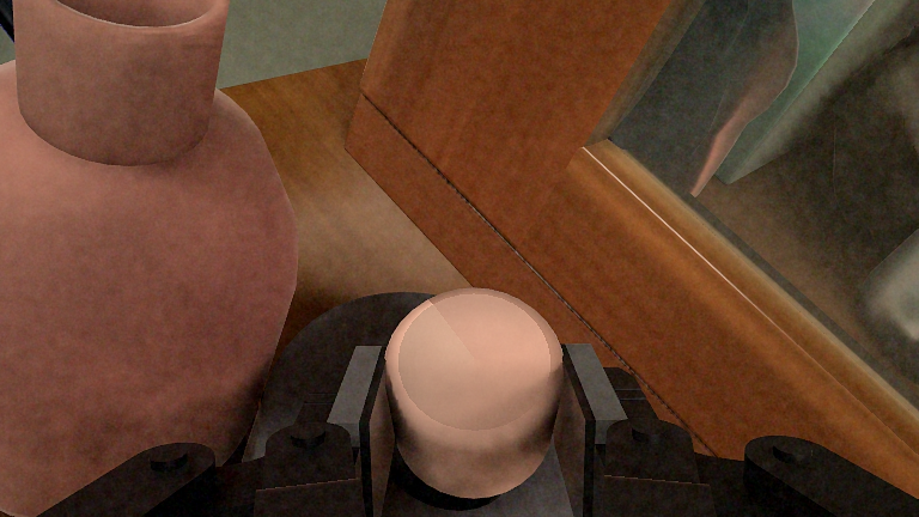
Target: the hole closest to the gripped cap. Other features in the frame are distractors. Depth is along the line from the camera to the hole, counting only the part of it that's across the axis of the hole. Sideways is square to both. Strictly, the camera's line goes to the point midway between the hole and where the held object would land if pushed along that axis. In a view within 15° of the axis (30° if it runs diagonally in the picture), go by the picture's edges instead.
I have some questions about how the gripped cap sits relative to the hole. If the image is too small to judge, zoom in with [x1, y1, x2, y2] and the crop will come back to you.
[350, 237, 630, 517]
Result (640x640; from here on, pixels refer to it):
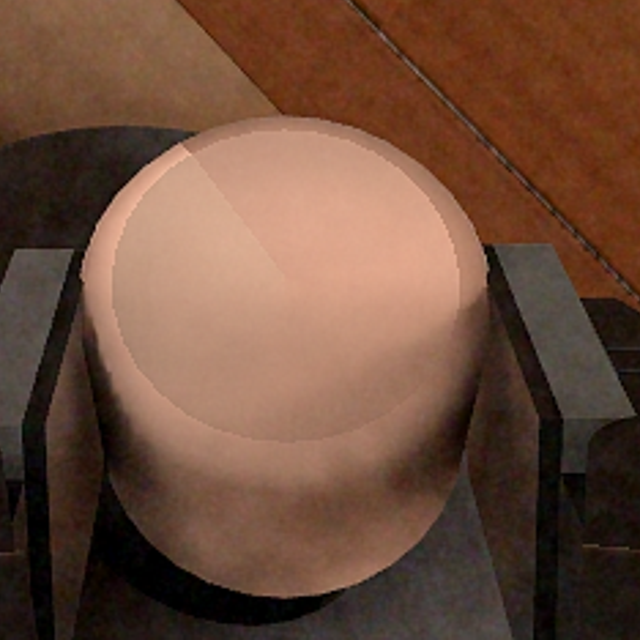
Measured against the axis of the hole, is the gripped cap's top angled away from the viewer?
no
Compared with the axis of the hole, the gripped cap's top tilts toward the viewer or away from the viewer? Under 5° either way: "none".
toward
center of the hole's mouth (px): x=222, y=452
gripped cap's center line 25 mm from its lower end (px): x=285, y=293
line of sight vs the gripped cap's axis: 23°
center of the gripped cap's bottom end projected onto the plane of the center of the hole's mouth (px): x=251, y=460
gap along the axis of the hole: 8.3 mm
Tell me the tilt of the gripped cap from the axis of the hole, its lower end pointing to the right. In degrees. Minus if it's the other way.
13
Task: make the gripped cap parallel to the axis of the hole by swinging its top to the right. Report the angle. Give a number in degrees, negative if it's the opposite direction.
13
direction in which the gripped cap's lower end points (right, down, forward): [0.01, 0.57, 0.82]
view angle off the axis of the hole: 36°
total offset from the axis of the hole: 3.0 mm
